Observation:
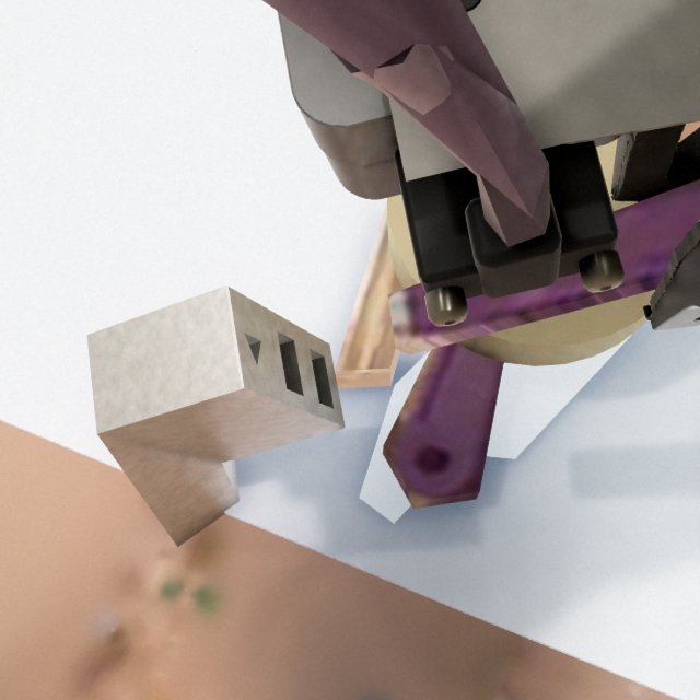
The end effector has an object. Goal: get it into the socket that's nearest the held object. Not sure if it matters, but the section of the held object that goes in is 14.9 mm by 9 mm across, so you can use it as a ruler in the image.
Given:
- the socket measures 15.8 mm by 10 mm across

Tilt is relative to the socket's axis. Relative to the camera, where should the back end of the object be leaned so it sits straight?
Away from the camera

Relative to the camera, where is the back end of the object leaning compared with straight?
Toward the camera

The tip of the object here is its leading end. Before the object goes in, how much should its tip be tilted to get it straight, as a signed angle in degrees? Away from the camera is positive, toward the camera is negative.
-4°

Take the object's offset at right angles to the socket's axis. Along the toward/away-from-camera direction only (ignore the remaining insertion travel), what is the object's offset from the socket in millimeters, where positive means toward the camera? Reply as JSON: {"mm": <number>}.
{"mm": 1.9}

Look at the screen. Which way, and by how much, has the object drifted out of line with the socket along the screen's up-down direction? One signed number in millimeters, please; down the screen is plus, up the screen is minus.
-1.1 mm

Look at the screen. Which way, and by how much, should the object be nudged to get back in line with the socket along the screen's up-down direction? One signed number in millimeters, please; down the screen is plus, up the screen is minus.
+1.1 mm

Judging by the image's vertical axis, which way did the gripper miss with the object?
Up
